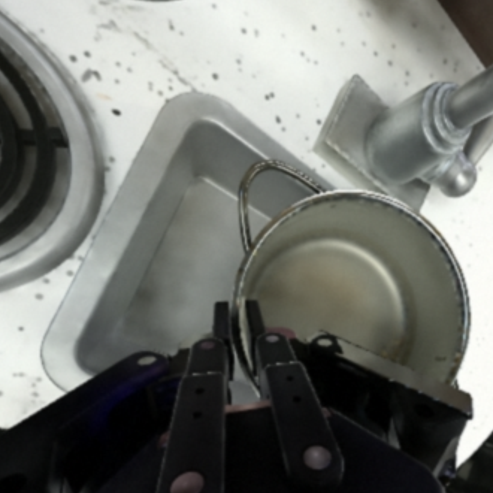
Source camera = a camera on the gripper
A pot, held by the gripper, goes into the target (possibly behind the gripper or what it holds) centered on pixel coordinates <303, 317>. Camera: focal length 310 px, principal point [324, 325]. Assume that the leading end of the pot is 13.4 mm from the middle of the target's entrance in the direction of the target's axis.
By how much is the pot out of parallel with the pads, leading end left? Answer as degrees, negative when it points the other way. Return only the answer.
-1

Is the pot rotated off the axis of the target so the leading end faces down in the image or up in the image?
down

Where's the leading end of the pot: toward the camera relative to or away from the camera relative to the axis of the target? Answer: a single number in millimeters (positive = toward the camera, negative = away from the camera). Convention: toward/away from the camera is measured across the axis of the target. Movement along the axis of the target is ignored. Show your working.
Leading end at [329, 319], target at [303, 317]
Gap along the axis ≈ 13.4 mm
Pushed straight in, it lands at [321, 317]
Its miss has a component of 17.0 px away from the camera
Scale that way ≈ 1.24 px/mm
Offset = 17.0 / 1.24 = 13.7 mm
Answer: -13.7

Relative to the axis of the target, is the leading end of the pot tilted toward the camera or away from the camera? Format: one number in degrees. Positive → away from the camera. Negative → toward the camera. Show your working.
If it were straight, the pot would be seen about 29° from end-on
It's seen about 16° from end-on
Its rear end leans 29 - 16 = 13° toward the camera, so its leading end points away from the camera
Answer: 13

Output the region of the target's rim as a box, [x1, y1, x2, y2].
[67, 109, 442, 451]

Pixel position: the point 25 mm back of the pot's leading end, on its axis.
[341, 318]

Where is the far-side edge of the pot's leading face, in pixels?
[395, 336]

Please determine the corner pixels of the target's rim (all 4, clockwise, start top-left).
[196, 109], [442, 287], [372, 451], [67, 366]

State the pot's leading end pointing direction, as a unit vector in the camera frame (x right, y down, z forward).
[-0.26, 0.00, 0.96]

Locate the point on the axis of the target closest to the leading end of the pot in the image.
[311, 319]
